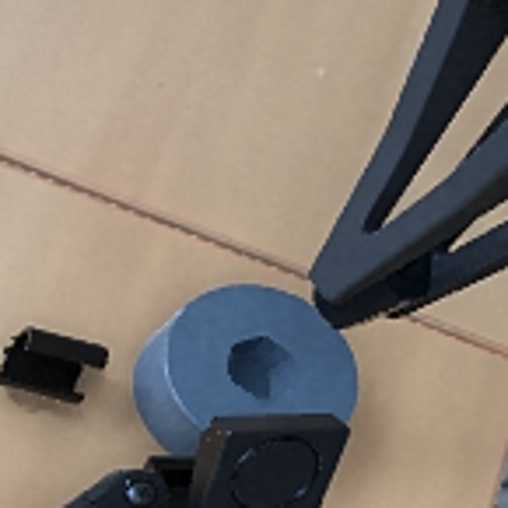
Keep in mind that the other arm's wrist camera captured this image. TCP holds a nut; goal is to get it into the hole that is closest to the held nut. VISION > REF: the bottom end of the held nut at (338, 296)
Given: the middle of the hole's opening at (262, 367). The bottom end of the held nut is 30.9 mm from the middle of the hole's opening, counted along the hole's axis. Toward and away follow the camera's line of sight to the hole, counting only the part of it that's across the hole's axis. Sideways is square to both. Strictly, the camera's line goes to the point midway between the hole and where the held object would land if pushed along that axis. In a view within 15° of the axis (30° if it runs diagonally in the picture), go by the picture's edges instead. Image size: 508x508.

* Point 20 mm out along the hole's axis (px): (319, 325)
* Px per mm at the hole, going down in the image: 3.1
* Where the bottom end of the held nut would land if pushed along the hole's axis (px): (247, 364)
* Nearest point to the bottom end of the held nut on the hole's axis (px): (355, 300)
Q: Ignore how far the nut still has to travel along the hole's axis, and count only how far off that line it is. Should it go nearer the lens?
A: No
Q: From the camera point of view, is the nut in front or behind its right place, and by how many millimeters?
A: In front, 3.0 mm
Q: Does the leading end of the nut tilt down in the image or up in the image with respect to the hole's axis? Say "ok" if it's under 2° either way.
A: Up
